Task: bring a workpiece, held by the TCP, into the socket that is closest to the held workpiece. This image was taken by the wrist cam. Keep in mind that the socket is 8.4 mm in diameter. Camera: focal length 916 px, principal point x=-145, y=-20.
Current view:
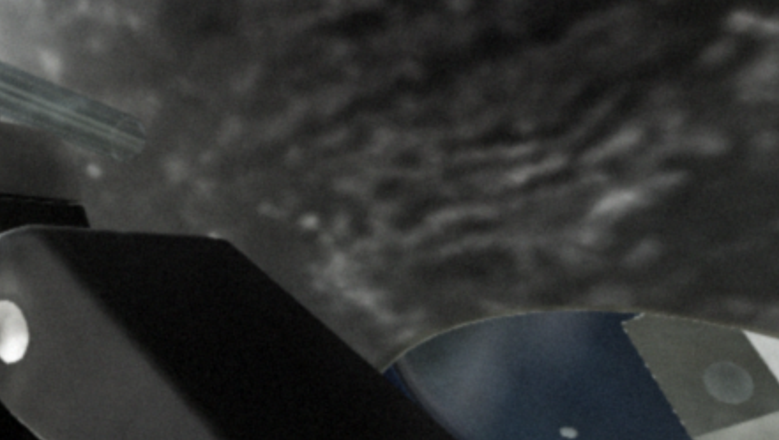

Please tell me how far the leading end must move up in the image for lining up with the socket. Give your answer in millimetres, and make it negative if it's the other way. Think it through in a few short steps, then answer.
Leading end at x=128, y=140, socket at x=728, y=382
Gap along the axis ≈ 166.0 mm
Pushed straight in, it lands at x=725, y=385
Its miss has a component of 3.8 px down in the image
Scale that way ≈ 4.68 px/mm
Offset = 3.8 / 4.68 = 0.8 mm
=> 0.8
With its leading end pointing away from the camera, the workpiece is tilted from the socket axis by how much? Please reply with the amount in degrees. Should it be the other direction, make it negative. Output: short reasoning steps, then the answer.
If it were straight, the workpiece would be seen about 52° from end-on
It's seen about 45° from end-on
Its back end leans 52 - 45 = 7° toward the camera, so its leading end points away from the camera
=> 7
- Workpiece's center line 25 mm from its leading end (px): x=7, y=91
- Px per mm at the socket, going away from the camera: 6.1
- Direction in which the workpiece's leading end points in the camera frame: [0.82, 0.35, 0.44]
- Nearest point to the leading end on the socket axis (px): x=130, y=135
